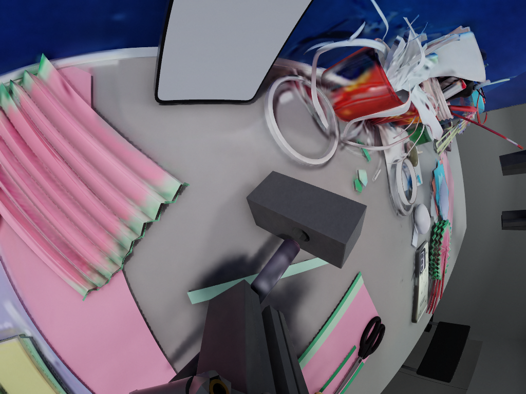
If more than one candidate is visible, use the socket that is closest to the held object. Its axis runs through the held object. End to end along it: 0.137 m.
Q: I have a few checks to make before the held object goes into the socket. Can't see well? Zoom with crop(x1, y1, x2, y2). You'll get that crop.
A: crop(230, 210, 330, 310)
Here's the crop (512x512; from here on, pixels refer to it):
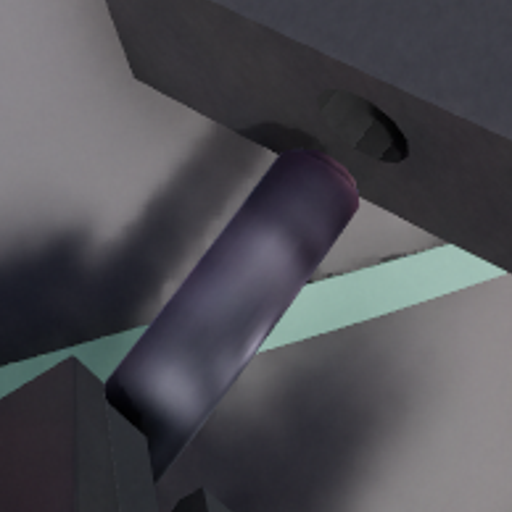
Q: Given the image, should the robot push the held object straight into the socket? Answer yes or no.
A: Yes. It's lined up and straight, so guide it straight in.
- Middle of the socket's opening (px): (362, 126)
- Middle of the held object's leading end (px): (328, 170)
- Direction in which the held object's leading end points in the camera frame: [0.60, -0.65, 0.47]
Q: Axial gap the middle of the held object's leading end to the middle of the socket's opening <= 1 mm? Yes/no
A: No
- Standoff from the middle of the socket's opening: 7 mm
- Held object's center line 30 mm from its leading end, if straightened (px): (167, 373)
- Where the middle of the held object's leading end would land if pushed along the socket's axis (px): (361, 126)
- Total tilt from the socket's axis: 1°
